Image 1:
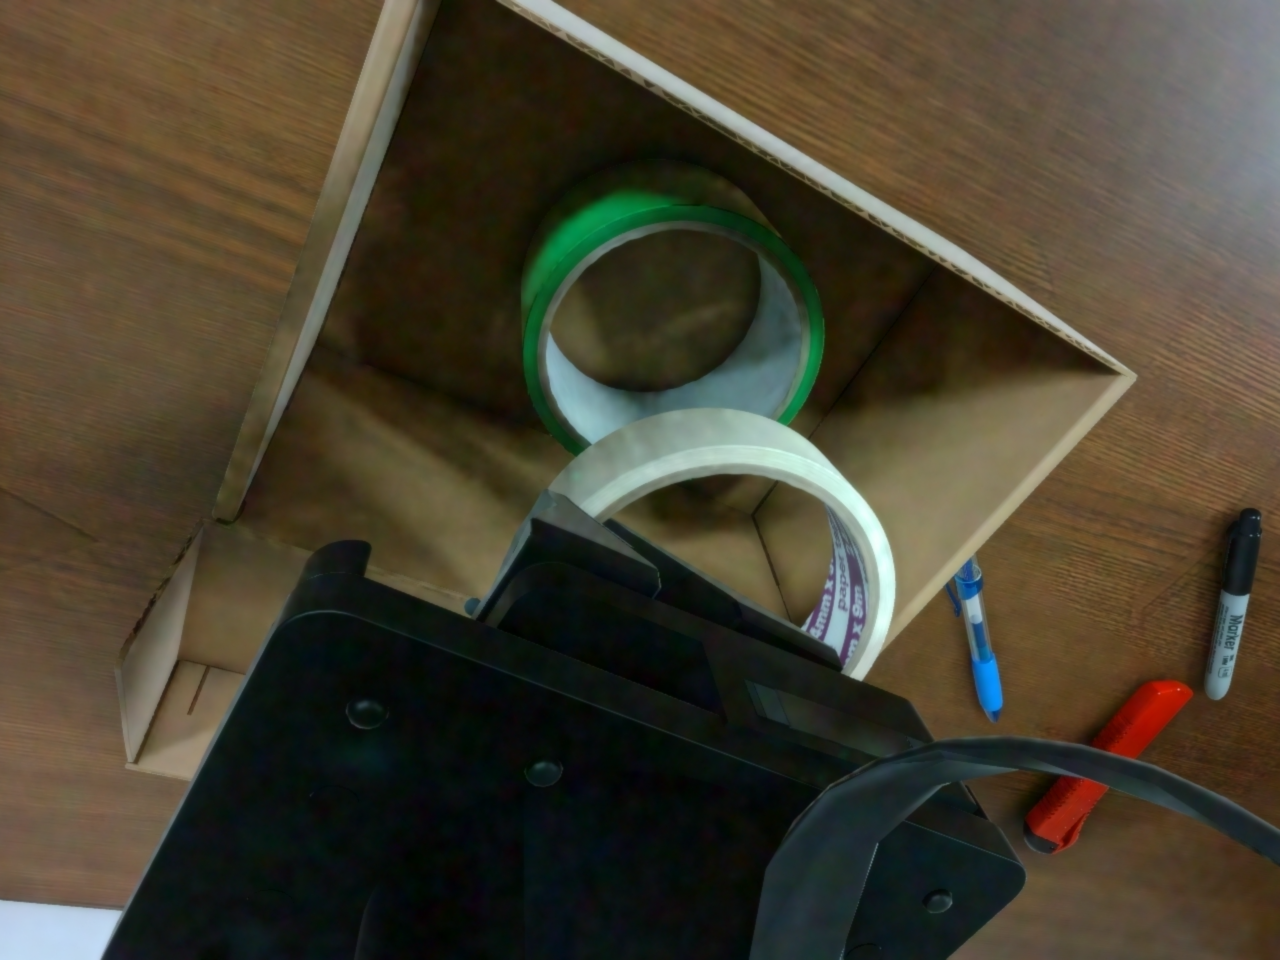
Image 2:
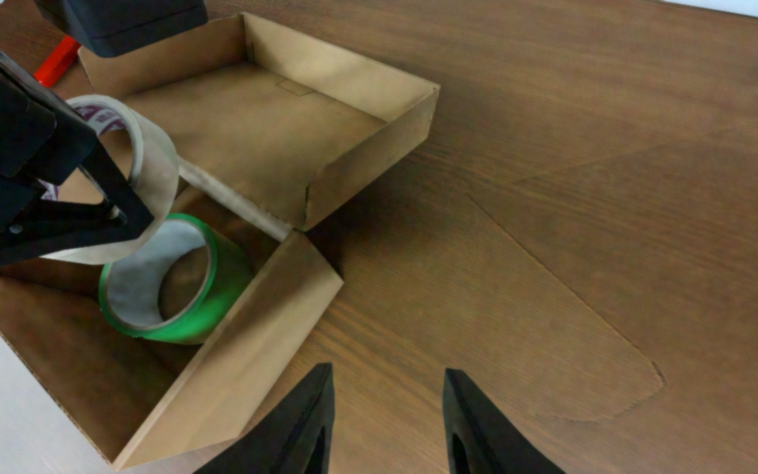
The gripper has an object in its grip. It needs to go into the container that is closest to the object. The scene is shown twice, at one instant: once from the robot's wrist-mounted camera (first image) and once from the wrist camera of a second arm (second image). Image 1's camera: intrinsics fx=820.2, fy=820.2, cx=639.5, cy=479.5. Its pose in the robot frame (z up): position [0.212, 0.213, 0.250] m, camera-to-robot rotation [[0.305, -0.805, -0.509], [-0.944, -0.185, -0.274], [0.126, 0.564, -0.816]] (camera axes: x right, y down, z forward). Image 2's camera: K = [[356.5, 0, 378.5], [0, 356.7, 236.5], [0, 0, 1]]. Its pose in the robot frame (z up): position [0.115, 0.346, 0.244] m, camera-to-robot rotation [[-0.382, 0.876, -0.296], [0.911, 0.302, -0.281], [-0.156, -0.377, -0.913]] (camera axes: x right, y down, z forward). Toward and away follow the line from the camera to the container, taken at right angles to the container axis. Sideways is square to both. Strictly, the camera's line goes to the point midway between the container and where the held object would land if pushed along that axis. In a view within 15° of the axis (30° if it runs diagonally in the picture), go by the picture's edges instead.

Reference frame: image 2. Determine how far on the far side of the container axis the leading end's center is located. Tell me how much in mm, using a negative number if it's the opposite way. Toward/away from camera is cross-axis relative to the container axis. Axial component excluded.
12.6
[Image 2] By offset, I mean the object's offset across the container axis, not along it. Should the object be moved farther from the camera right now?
No
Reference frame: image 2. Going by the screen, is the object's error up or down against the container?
The error is up on the screen.
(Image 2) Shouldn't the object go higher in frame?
No
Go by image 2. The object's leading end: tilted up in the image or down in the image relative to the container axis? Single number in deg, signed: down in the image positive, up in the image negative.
-10
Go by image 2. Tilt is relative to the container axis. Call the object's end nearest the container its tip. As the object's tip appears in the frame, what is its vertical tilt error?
Tip tilted up
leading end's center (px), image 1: x=691, y=569
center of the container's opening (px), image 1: x=686, y=447
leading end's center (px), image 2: x=111, y=188
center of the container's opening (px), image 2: x=104, y=245
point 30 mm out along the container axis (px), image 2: x=52, y=224
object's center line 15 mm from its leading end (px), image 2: x=86, y=178
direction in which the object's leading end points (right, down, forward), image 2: [0.20, 0.22, 0.96]
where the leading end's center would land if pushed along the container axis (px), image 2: x=123, y=195
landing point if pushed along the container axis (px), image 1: x=685, y=549
